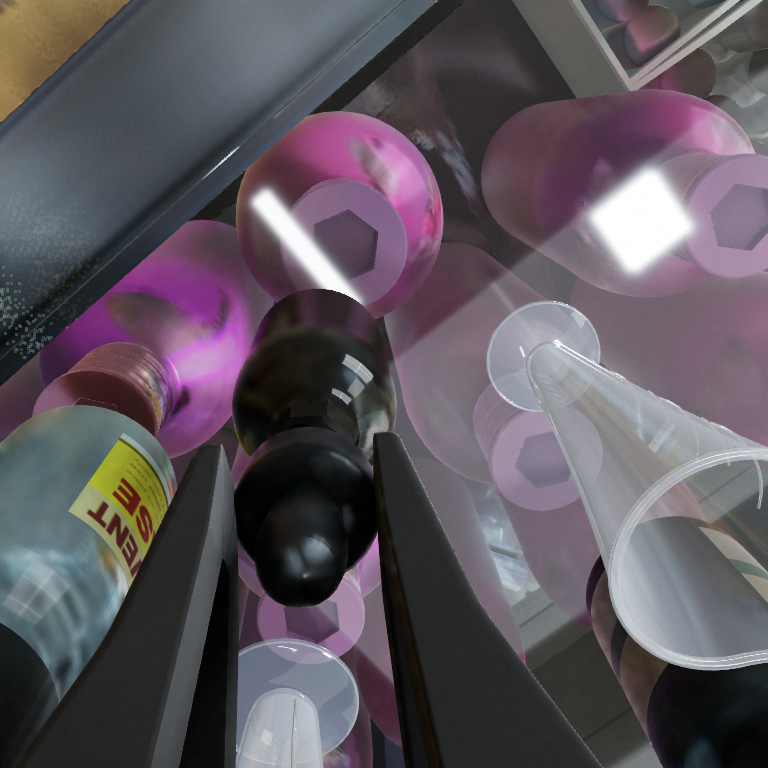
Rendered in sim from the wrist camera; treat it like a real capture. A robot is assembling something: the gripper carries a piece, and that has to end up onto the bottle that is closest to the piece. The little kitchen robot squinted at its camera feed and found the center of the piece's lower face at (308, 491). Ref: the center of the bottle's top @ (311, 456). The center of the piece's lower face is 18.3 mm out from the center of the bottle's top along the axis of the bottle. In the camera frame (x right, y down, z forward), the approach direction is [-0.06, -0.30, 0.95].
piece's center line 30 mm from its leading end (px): (300, 561)
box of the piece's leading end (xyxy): [240, 425, 376, 556]
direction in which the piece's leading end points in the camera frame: [-0.06, -0.16, 0.99]
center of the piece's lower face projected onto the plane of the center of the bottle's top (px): (312, 448)
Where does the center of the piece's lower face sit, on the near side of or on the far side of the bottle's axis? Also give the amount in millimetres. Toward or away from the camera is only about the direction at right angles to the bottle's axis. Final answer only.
near side, 1.6 mm
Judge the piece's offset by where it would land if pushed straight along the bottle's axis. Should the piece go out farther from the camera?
Yes
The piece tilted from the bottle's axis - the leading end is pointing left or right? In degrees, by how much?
right, 1 deg
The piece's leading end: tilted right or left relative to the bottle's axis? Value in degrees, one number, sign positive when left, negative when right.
-1
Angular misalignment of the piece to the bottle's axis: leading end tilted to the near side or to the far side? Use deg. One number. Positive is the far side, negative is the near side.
9
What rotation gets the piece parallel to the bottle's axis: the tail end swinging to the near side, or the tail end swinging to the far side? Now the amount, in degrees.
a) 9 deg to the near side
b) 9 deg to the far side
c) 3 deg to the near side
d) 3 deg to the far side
b
